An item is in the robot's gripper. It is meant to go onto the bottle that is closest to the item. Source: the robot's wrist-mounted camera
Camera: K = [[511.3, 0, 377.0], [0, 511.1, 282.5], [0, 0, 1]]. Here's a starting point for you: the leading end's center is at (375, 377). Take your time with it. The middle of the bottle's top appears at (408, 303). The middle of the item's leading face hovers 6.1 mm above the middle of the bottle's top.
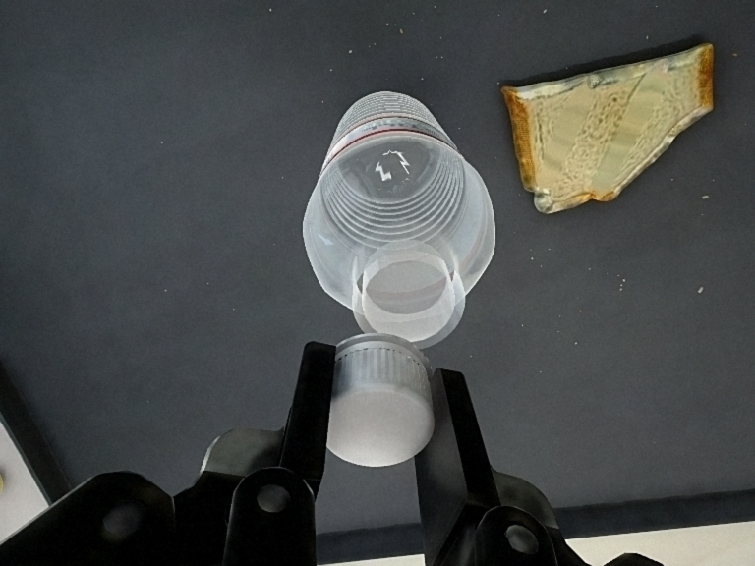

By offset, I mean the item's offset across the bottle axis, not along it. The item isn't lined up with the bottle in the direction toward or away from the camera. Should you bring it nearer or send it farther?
Nearer
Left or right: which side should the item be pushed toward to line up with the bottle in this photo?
right
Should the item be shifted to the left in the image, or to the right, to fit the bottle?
It should be shifted to the right.
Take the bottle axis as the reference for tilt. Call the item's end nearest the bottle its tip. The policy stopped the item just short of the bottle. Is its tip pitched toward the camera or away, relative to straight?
Its tip is pitched toward the camera.
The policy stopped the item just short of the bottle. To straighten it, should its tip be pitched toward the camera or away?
Its tip should be pitched away from the camera.
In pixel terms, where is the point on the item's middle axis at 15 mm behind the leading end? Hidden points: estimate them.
(376, 424)
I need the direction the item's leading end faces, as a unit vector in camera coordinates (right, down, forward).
[-0.01, -0.51, 0.86]
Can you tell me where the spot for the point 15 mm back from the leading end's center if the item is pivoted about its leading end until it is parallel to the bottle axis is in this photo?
(375, 419)
